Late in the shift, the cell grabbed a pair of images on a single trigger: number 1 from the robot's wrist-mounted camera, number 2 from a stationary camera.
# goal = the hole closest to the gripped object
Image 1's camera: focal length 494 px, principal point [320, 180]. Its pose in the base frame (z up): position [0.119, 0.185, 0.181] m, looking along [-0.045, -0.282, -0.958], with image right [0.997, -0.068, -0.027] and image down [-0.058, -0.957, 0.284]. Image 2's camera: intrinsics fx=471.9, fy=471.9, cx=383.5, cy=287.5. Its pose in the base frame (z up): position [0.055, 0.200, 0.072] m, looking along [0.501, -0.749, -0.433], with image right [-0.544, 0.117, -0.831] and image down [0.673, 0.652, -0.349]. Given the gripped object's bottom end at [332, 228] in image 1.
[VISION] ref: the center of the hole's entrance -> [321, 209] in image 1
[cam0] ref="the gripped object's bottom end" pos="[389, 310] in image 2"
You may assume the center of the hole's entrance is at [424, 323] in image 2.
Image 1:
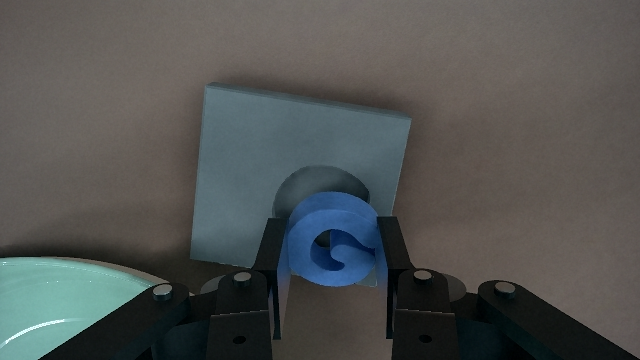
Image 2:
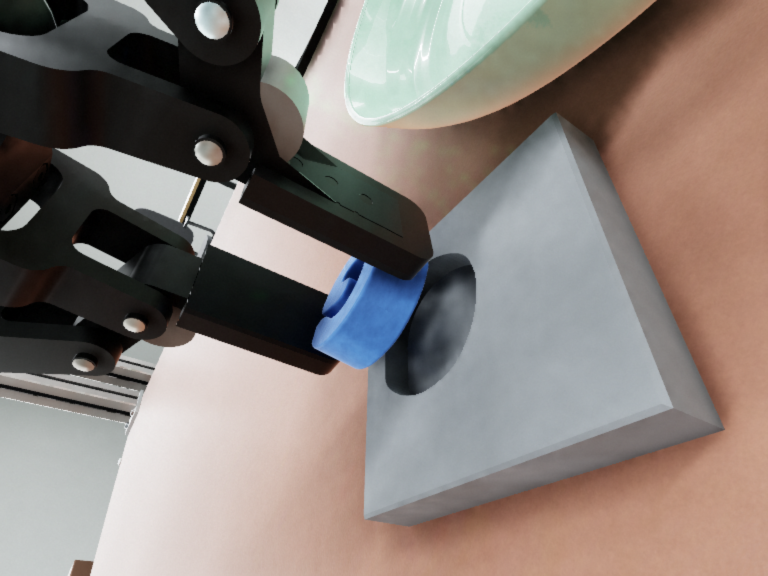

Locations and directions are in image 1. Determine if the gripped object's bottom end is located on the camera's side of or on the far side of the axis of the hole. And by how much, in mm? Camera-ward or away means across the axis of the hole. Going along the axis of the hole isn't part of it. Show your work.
Image 1: leading end at [332, 228], hole at [321, 209]
Image 2: leading end at [389, 310], hole at [424, 323]
Let g be the gap along the axis, d the offset away from image 1's camera, and s the offset to the right in image 1
s ≈ 4.2 mm
In image 1 it looks 6.2 mm out along the axis: 0.34 g + 0.94 d - 0.03 s = 6.2
In image 2 it looks 9.0 mm out along the axis: 0.85 g + 0.39 d + 0.35 s = 9.0
Solving: g = 6.9 mm, d = 4.2 mm
So: Far side, 4.2 mm
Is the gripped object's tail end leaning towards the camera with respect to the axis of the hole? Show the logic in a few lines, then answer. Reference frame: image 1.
Leading end at [332, 228]
10 mm back along its center line: [332, 245]
If it were straight, that would be at [332, 239]
The difference has a component of 5.6 px away from the camera
At about 2.78 px/mm, that's 5.6 / 2.78 = 2.0 mm
Its tail end leans asin(2.0 / 10) = 12° that way, so its leading end points towards the camera
So: No
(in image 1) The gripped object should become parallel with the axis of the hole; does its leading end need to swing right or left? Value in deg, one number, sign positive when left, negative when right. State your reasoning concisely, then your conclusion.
Leading end at [332, 228]
10 mm back along its center line: [332, 245]
If it were straight, that would be at [332, 239]
The difference has a component of 0.5 px right
At about 3.02 px/mm, that's 0.5 / 3.02 = 0.2 mm
Its tail end leans asin(0.2 / 10) = 1° that way, so its leading end points left
So: -1
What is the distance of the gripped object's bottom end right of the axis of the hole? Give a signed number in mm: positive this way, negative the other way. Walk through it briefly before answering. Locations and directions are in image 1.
Leading end at [332, 228], hole at [321, 209]
Gap along the axis ≈ 6.9 mm
Pushed straight in, it lands at [332, 221]
Its miss has a component of 11.7 px right
Scale that way ≈ 2.76 px/mm
Offset = 11.7 / 2.76 = 4.2 mm
So: 4.2
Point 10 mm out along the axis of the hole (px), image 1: [320, 219]
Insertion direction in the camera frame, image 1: [0.03, -0.28, 0.96]
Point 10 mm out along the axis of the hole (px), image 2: [389, 309]
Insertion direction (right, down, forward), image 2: [0.83, 0.35, 0.43]
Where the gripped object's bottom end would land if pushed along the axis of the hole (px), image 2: [412, 320]
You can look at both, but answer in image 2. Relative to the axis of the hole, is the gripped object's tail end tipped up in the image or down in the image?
Up
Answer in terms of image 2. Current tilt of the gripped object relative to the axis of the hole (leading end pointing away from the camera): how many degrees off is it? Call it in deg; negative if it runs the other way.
-9
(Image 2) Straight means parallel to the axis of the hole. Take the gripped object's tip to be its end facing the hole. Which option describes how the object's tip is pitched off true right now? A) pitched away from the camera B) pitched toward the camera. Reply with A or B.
B
